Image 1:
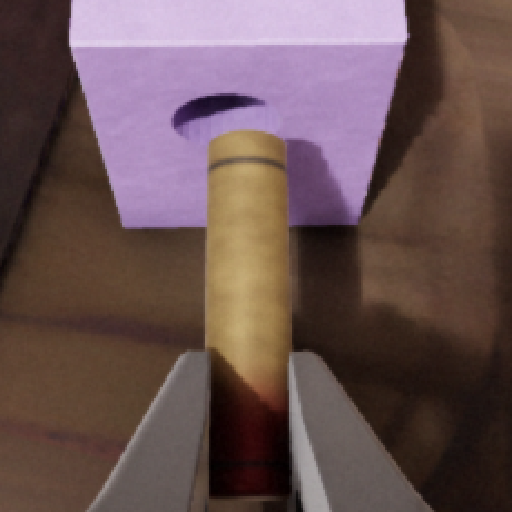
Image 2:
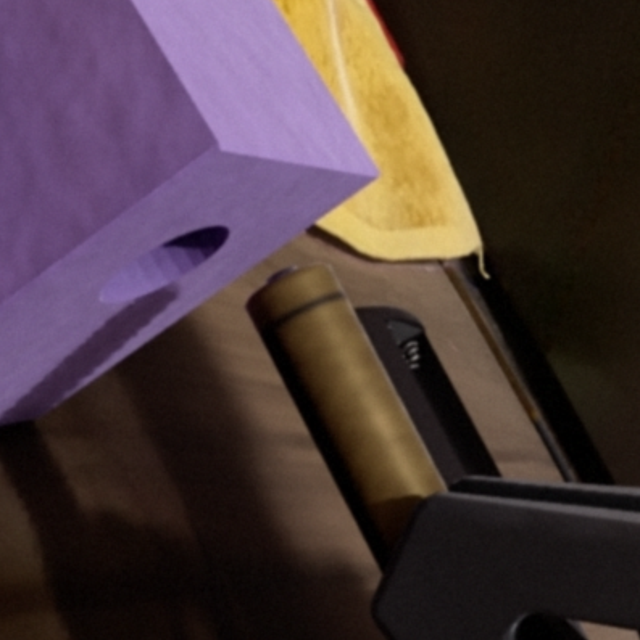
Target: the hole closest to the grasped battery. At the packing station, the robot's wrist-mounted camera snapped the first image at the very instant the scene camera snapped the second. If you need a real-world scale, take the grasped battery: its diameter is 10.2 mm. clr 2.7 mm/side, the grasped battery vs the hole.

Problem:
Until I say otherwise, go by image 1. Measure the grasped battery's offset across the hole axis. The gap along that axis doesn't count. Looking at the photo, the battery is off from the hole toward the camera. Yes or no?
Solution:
Yes
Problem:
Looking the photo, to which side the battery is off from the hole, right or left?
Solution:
Right
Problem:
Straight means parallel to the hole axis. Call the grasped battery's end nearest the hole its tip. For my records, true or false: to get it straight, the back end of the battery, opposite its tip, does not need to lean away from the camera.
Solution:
True
